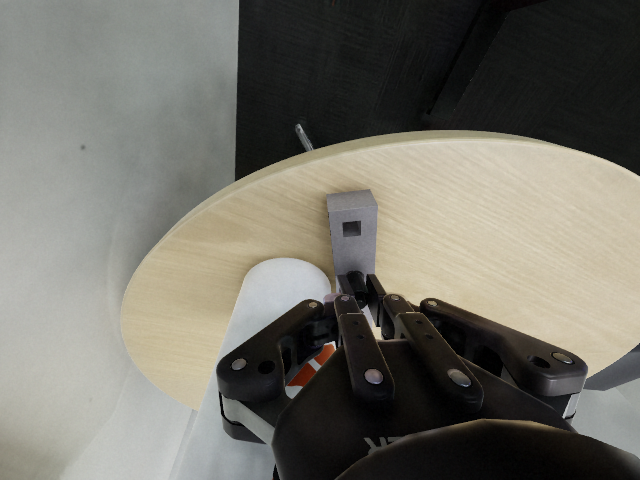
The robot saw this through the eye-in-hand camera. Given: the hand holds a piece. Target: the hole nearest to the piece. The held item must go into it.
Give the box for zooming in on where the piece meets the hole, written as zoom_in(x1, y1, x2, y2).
zoom_in(300, 240, 400, 340)
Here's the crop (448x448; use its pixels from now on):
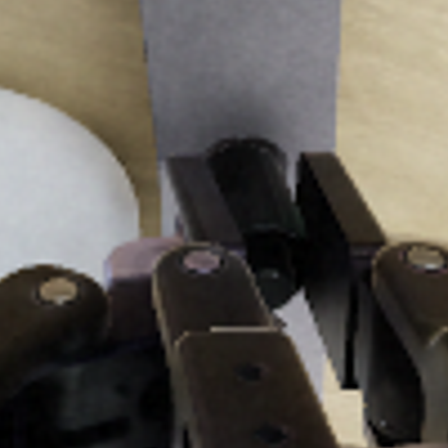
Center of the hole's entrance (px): (240, 170)
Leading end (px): (239, 177)
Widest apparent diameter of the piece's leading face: 87 px
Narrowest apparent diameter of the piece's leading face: 66 px
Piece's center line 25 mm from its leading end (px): (262, 279)
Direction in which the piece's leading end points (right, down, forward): [-0.02, -0.50, 0.87]
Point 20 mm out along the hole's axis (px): (256, 256)
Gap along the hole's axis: 5 mm
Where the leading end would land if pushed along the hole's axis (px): (235, 156)
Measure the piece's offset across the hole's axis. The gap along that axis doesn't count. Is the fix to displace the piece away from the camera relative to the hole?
Yes
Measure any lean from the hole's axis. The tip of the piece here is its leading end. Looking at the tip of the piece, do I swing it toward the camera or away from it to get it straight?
Toward
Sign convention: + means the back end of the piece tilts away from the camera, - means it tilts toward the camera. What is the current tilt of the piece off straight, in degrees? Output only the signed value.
-7.1
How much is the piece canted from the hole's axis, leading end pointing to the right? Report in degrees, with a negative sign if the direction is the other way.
-1.3
